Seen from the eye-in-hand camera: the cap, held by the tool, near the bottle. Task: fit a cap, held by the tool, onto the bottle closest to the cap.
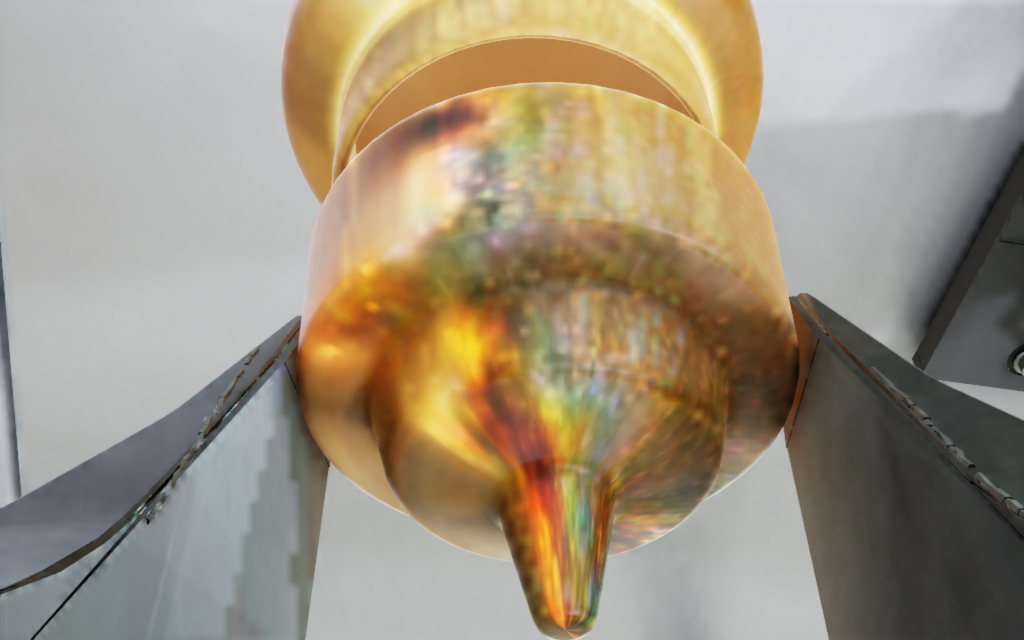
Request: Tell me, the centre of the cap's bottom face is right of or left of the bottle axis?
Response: Right
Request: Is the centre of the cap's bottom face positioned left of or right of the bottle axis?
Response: Right
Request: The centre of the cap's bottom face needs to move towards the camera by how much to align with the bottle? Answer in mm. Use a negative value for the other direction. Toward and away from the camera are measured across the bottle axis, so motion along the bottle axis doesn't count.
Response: 2
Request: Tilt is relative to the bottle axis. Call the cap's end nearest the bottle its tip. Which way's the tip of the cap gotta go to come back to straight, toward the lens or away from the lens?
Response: Away
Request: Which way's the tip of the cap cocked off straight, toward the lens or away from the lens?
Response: Toward
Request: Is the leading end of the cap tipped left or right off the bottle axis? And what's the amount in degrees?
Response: Right, 1°
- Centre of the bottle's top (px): x=528, y=209
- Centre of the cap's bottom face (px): x=542, y=272
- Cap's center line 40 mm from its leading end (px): x=554, y=542
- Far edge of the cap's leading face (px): x=551, y=419
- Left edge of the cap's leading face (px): x=313, y=284
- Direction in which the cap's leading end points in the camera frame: [-0.01, -0.71, 0.70]
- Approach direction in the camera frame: [-0.02, -0.64, 0.77]
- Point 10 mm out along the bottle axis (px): x=531, y=255
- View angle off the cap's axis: 43°
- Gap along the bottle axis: 10 mm
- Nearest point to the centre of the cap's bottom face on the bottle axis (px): x=531, y=256
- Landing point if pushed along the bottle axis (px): x=538, y=224
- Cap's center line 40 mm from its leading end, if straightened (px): x=559, y=517
